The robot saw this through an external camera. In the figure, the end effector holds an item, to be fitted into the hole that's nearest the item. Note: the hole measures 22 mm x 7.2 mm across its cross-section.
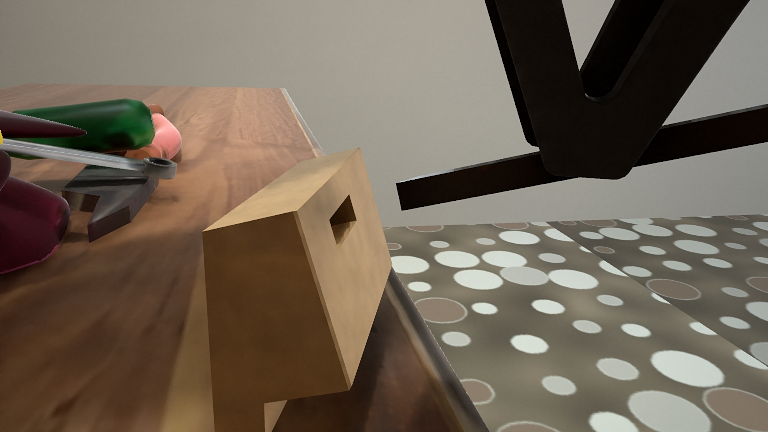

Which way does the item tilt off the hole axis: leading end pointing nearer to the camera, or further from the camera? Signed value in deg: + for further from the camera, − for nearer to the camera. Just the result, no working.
+5
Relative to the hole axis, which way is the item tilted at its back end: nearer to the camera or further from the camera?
nearer
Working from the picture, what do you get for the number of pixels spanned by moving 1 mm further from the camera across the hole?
1.2
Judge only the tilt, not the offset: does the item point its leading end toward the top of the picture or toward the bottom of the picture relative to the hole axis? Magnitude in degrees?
1 degree up
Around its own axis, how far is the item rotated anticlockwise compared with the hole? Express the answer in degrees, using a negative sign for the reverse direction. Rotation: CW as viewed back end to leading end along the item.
-10
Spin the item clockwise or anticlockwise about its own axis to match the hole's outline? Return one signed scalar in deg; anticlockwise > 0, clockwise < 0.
+10
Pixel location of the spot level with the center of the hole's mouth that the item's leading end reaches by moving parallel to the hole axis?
(340, 207)
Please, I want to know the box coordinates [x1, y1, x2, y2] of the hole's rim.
[329, 194, 356, 250]
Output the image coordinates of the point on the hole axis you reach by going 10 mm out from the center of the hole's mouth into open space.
(384, 211)
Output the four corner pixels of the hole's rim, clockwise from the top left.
(349, 194), (356, 220), (338, 250), (329, 219)
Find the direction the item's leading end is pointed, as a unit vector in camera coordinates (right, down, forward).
[-0.94, 0.18, 0.30]
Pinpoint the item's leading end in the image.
(409, 192)
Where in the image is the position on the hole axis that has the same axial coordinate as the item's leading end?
(413, 205)
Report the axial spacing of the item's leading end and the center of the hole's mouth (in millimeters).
16.9
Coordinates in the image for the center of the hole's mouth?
(344, 220)
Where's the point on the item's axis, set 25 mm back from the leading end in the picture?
(520, 170)
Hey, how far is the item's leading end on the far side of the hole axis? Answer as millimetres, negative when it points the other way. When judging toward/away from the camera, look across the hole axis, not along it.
-1.1
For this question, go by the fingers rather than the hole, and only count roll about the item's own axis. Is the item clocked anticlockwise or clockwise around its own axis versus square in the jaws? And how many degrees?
13 degrees clockwise
